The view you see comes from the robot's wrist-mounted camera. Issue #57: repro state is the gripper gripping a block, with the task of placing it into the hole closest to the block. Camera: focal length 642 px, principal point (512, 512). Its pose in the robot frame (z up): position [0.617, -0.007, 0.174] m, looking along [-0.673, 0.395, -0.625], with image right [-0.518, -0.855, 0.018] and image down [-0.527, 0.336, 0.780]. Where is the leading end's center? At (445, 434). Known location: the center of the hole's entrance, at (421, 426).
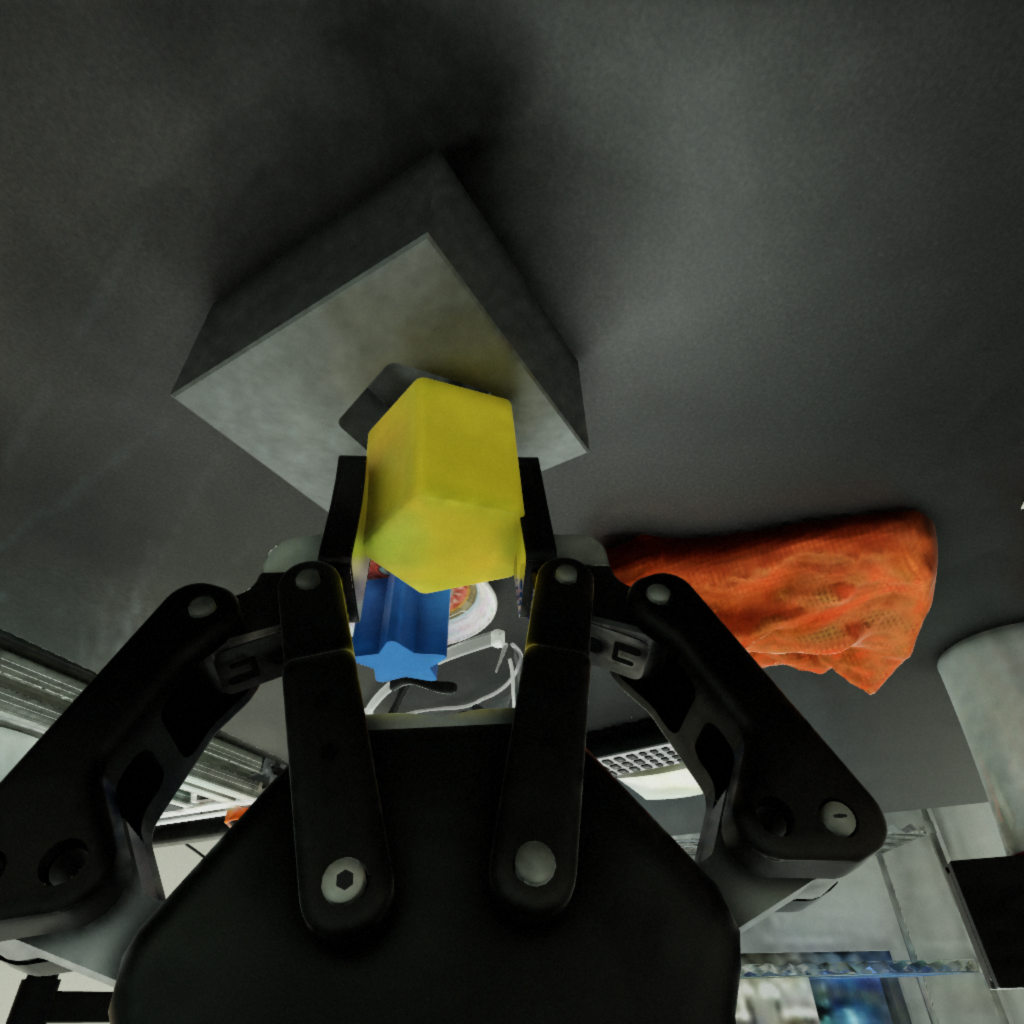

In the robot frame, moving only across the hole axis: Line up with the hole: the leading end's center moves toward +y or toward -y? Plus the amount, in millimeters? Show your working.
Move to the right ≈ -6.8 mm, along [-0.64, -0.77, 0.00]
Move further from the camera ≈ 0.3 mm, along [-0.77, 0.64, 0.00]
y: -6.8 × -0.77 + 0.3 × 0.64 = 5.4 mm
Answer: +y, 5.4 mm
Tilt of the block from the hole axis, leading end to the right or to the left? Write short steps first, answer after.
Leading end at (445, 434)
30 mm back along its center line: (447, 518)
If it were straight, that would be at (440, 518)
The difference has a component of 7.3 px to the right
At about 4.03 px/mm, that's 7.3 / 4.03 = 1.8 mm
Its tail end leans asin(1.8 / 30) = 3° that way, so its leading end points to the left
Answer: Left
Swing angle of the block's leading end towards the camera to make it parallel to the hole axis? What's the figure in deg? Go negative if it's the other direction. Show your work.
If it were straight, the block would be seen about 45° from end-on
It's seen about 44° from end-on
Its tail end leans 45 - 44 = 1° nearer to the camera, so its leading end points further from the camera
Answer: 1
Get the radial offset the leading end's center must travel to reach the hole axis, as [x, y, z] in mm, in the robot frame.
[4.1, 5.4, 0.0]
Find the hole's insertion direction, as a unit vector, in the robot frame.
[0.00, 0.00, -1.00]
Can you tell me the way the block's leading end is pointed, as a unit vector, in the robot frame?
[0.03, 0.06, -1.00]
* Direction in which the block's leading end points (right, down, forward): [-0.08, -0.77, 0.63]
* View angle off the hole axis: 44°
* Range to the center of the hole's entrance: 18.3 cm
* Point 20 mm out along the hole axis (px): (416, 480)
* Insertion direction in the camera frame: [-0.02, -0.78, 0.63]
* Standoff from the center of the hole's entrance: 2.2 mm
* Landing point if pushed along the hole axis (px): (445, 428)
